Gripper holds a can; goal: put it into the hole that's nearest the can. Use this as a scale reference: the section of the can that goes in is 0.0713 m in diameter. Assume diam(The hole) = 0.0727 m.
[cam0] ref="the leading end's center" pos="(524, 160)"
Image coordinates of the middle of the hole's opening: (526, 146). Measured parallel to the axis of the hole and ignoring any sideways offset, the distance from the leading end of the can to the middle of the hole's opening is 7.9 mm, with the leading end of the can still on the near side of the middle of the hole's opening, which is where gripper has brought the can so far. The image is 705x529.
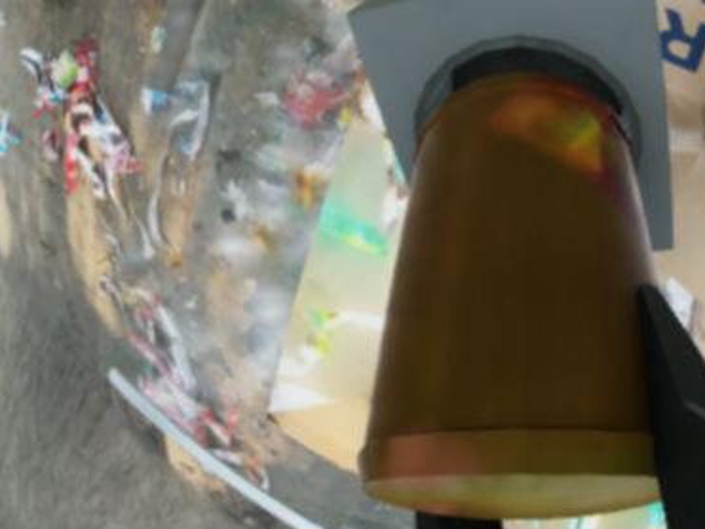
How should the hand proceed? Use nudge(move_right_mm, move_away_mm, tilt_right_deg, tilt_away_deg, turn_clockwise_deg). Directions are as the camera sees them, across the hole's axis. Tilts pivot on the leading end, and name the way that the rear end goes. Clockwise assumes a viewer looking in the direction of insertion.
nudge(-0.2, -0.2, -9, -8, 0)
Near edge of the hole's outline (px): (546, 48)
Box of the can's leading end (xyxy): [419, 71, 627, 227]
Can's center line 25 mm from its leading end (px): (525, 217)
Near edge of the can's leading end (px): (545, 70)
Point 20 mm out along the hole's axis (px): (519, 180)
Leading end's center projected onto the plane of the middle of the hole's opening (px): (526, 147)
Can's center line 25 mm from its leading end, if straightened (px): (514, 207)
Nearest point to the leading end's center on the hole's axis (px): (523, 159)
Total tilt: 11.6°
